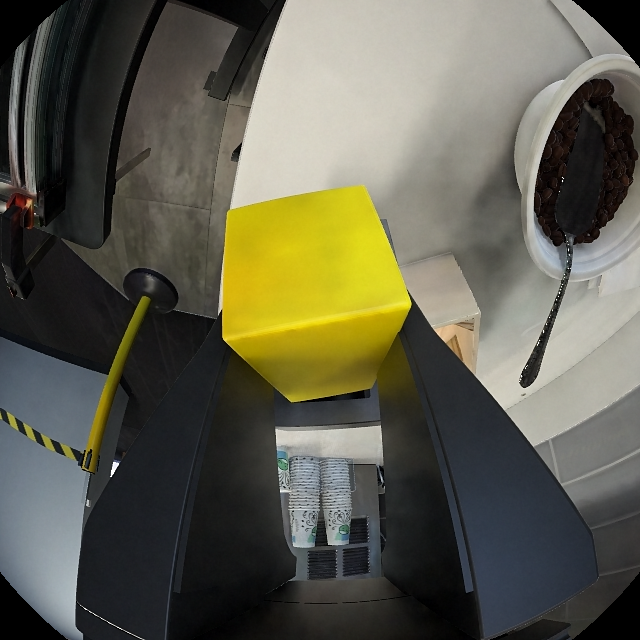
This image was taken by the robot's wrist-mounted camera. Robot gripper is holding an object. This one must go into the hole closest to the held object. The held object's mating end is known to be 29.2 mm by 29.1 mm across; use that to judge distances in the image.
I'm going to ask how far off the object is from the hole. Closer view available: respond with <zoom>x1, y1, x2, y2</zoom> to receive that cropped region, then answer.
<zoom>230, 200, 460, 430</zoom>
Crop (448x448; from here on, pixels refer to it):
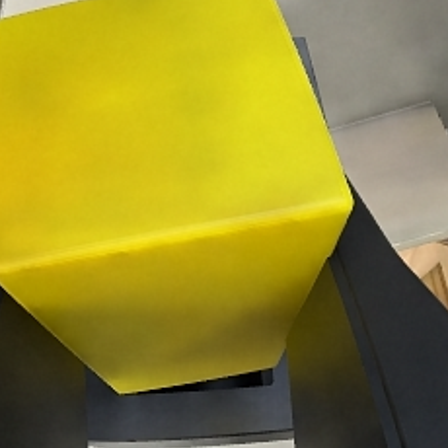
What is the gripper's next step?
Twist the object 6 degrees clockwise, as seen from its tail end. Then push it straight in.
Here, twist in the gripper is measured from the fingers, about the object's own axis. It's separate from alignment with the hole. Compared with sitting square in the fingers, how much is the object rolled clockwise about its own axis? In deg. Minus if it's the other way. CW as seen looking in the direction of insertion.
-7
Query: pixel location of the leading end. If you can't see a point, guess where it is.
[185, 306]
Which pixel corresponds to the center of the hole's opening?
[189, 315]
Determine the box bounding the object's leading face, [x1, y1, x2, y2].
[100, 223, 278, 395]
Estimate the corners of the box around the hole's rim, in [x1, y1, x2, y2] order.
[113, 239, 274, 395]
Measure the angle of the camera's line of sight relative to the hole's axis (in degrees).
16
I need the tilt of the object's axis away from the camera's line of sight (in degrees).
18
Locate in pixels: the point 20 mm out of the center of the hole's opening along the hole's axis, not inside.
[182, 281]
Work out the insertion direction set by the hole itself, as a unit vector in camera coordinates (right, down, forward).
[0.09, 0.41, 0.91]
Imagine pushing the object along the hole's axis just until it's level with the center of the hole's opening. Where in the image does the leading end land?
[187, 316]
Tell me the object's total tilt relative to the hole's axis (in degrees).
1
